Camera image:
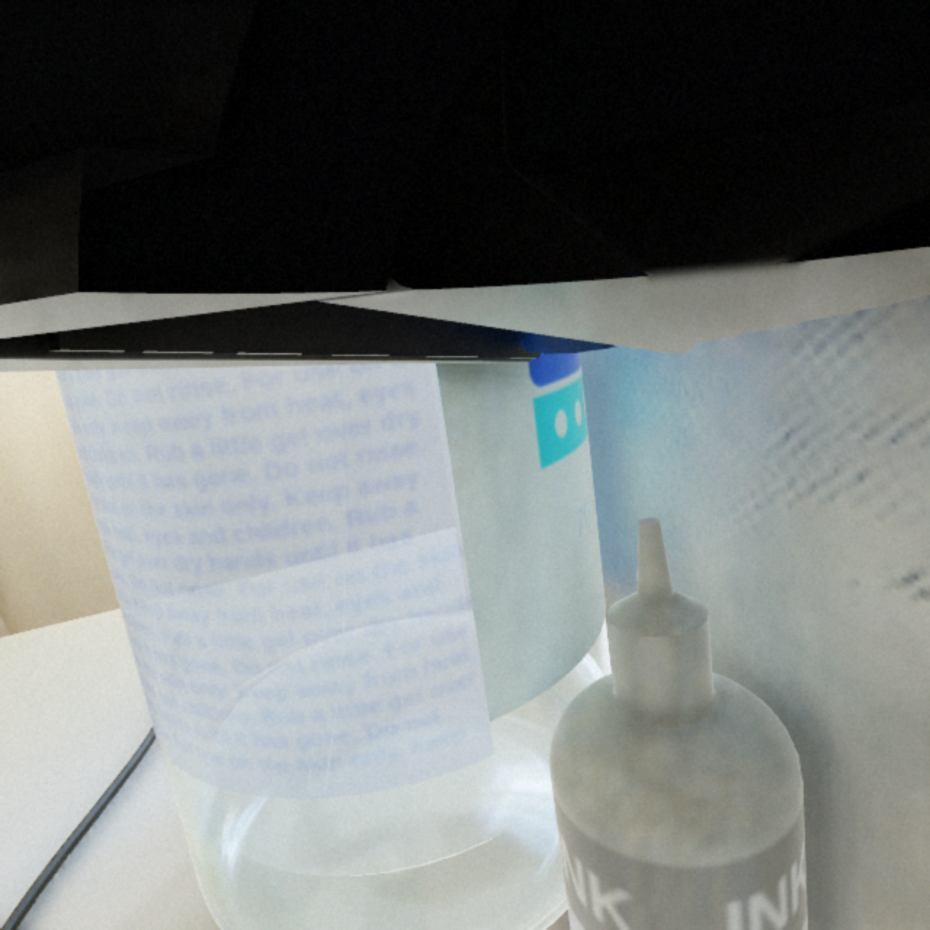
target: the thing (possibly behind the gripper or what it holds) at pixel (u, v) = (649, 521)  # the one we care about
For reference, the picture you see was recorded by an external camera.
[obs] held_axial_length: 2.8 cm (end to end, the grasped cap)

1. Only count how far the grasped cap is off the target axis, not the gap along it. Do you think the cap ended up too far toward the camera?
No
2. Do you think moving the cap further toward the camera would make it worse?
No
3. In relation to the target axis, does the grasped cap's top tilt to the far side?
no
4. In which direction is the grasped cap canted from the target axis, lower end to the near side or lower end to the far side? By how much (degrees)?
10.0 deg to the far side
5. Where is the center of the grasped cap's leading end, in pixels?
(592, 331)
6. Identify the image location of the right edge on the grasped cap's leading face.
(670, 319)
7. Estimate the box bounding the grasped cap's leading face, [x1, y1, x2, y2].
[518, 311, 670, 353]
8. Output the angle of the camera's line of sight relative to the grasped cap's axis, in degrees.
76.7
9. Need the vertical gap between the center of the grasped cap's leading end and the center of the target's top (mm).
27
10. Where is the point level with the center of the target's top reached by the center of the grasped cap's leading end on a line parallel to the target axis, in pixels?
(610, 521)
